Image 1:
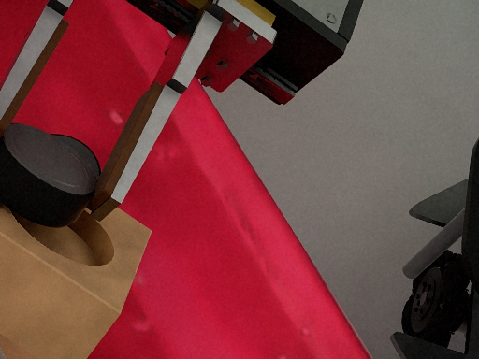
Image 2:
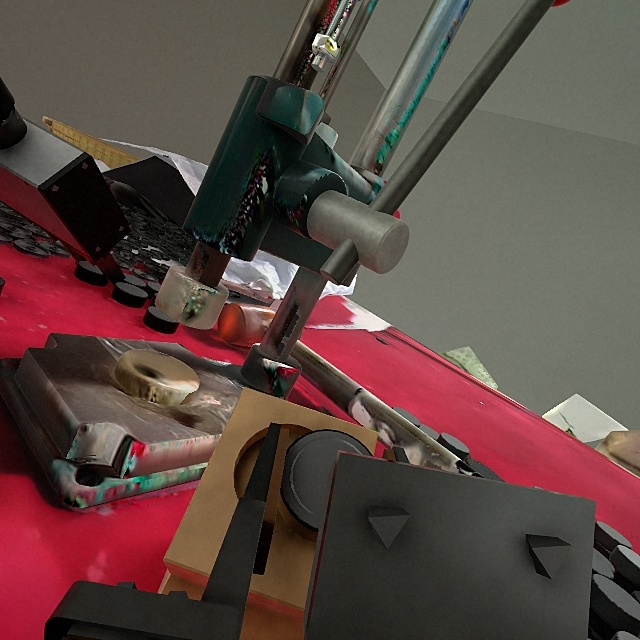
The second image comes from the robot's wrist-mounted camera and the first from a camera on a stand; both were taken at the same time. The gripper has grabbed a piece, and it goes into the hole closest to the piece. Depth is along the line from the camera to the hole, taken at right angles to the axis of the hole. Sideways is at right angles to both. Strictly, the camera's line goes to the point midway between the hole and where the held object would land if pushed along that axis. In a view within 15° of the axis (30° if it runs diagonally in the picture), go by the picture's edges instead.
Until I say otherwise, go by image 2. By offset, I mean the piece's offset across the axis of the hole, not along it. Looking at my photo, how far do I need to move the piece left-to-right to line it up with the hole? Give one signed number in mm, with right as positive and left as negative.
-14 mm
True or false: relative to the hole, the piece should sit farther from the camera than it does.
True
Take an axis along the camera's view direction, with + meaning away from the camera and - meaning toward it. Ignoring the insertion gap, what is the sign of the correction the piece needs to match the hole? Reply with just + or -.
+
